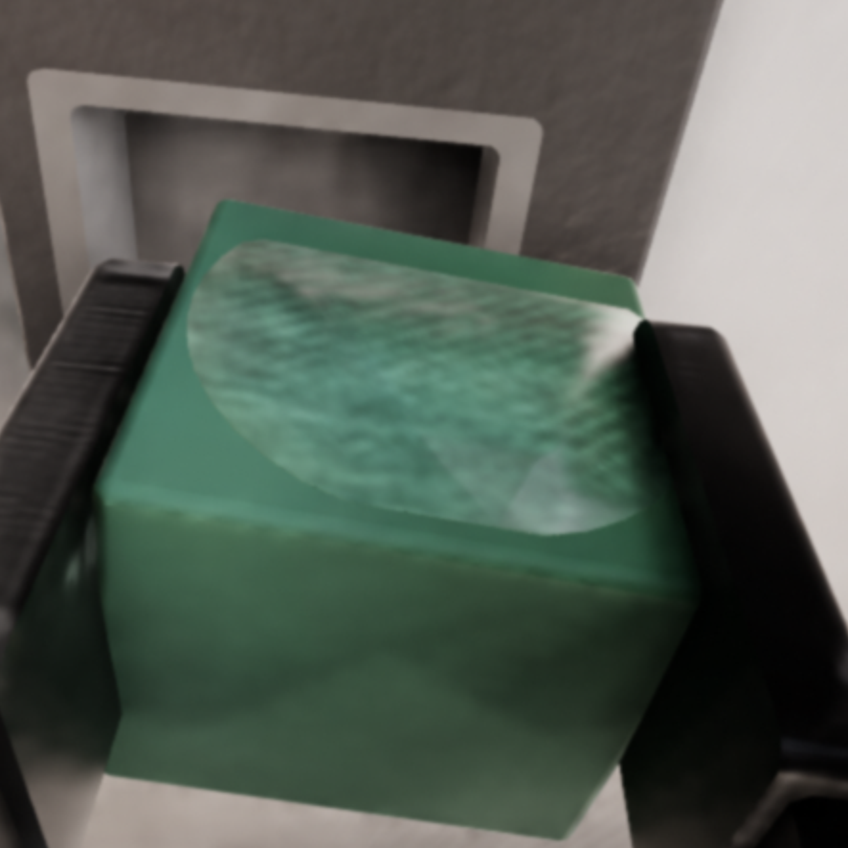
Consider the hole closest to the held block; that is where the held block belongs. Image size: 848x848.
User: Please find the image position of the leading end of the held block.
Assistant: (397, 373)
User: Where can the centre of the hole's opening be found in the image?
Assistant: (283, 285)
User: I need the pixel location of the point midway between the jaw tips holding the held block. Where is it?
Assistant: (406, 376)
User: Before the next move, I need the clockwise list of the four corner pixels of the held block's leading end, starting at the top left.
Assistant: (217, 192), (638, 274), (537, 515), (197, 456)
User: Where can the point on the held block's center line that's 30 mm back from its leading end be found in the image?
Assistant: (377, 628)
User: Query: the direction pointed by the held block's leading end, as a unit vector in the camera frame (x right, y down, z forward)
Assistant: [0.05, -0.62, 0.78]
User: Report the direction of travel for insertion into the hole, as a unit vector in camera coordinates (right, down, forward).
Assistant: [0.04, -0.61, 0.79]
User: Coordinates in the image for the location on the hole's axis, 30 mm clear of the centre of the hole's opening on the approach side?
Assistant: (236, 469)
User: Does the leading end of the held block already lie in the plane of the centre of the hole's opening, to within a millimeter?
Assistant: no
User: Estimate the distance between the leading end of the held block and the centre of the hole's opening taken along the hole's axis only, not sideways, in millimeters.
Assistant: 15.6 mm
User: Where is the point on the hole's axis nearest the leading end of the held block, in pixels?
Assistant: (261, 369)
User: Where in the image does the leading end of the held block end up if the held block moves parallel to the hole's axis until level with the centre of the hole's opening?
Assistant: (402, 289)
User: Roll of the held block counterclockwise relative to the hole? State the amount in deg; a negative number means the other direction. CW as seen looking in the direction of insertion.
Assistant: -6
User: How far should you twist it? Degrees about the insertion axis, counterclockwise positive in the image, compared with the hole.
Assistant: +6
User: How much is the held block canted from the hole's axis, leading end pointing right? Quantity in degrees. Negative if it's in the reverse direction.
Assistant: 1
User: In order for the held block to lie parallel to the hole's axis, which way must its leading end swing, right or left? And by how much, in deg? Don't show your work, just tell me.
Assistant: left, 1°
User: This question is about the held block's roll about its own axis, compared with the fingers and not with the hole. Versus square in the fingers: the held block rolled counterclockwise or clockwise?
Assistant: clockwise
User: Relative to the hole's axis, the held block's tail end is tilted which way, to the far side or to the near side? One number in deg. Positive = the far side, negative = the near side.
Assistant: 1
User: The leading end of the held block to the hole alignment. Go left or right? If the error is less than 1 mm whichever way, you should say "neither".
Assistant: left
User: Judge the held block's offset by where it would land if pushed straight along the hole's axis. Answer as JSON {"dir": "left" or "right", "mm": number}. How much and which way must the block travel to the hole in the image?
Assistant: {"dir": "left", "mm": 13.0}
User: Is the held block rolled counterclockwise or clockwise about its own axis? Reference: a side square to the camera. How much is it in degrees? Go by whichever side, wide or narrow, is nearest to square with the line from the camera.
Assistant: clockwise, 8°
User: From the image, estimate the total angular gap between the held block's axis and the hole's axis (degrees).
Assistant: 1°
